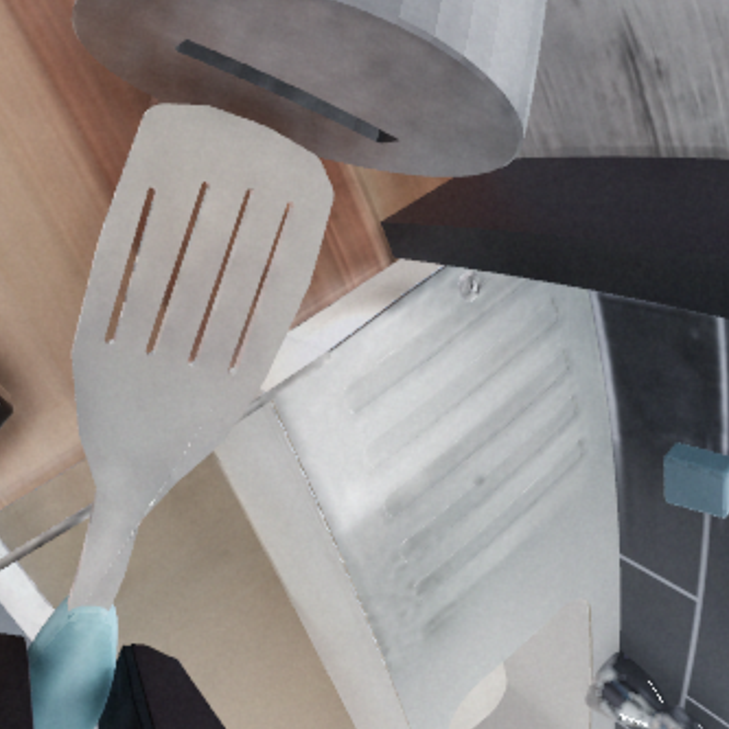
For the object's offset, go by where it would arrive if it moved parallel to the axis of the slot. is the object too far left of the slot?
yes
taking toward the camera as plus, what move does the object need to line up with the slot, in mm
+5.3 mm
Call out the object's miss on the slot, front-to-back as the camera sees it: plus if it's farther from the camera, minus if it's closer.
+5.3 mm
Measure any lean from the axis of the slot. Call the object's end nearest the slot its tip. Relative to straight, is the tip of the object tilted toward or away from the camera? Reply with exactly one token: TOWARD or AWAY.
TOWARD
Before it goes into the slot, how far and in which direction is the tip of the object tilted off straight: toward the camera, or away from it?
3° toward the camera
